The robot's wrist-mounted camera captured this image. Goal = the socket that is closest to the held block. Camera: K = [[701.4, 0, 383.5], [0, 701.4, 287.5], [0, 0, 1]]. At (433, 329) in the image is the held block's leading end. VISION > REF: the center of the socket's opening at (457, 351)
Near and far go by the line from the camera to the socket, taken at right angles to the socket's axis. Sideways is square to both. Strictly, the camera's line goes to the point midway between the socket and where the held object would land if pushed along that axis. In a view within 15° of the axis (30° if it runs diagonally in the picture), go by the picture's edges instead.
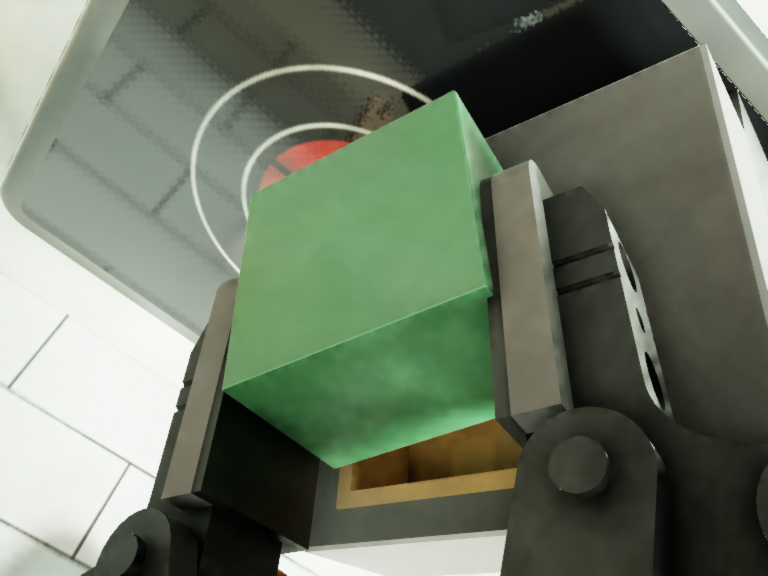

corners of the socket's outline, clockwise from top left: (369, 278), (565, 211), (585, 458), (349, 491)
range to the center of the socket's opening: 11.5 cm
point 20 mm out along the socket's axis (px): (382, 297)
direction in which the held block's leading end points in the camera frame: [0.51, 0.56, 0.65]
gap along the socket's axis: 5.1 mm
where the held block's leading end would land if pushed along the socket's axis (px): (451, 342)
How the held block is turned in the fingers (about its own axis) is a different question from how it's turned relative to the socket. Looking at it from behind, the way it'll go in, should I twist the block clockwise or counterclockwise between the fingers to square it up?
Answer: clockwise
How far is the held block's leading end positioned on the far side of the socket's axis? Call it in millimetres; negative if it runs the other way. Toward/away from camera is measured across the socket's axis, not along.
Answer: 2.2
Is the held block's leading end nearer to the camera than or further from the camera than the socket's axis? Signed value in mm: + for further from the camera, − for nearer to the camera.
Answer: 2.2
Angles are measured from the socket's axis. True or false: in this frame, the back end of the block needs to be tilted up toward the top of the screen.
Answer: False
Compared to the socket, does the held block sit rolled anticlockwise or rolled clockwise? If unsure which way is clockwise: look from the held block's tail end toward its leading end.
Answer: anticlockwise
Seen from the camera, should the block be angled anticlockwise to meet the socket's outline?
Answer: No
